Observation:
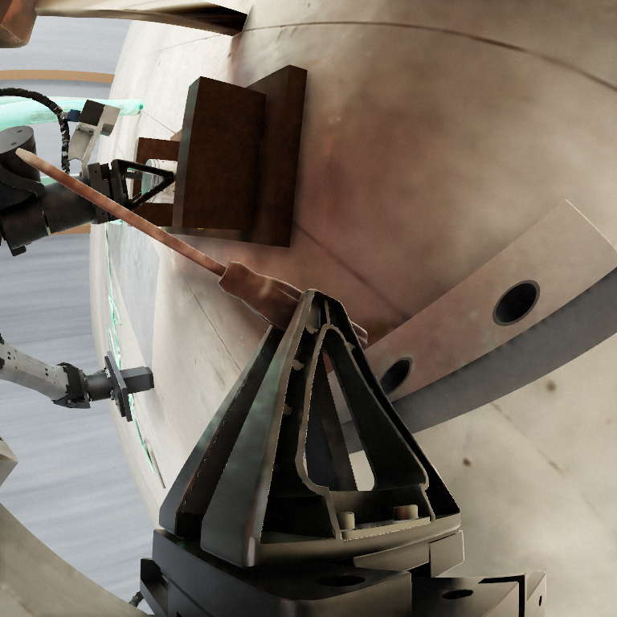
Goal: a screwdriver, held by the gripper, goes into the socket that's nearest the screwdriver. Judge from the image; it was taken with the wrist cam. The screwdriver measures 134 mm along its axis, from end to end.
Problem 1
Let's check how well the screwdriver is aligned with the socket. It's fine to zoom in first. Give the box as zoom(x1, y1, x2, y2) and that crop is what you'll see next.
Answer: zoom(200, 240, 440, 480)
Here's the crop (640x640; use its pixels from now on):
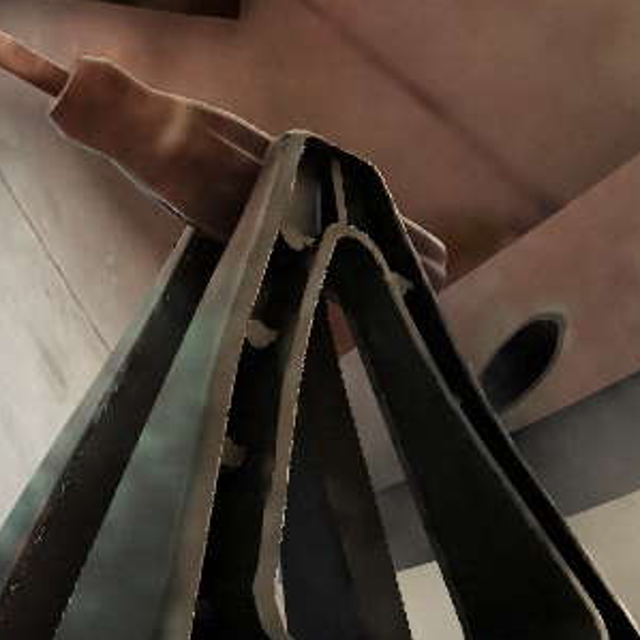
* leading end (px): (420,289)
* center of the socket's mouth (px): (518,363)
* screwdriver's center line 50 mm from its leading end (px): (100,107)
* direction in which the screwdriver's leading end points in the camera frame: [0.78, 0.46, 0.42]
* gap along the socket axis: 15.6 mm
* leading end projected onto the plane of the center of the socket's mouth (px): (499,356)
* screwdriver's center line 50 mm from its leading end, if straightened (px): (136,48)
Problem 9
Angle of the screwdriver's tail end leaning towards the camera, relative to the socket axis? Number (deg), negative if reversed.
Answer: +19
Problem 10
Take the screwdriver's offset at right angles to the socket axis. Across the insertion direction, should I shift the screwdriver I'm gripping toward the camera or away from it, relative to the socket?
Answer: I should shift it toward the camera.
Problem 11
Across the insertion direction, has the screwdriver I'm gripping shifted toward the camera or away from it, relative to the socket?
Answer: It has shifted away from the camera.
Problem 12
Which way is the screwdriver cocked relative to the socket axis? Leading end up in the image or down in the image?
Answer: up
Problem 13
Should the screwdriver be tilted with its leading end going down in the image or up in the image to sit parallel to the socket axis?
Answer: down
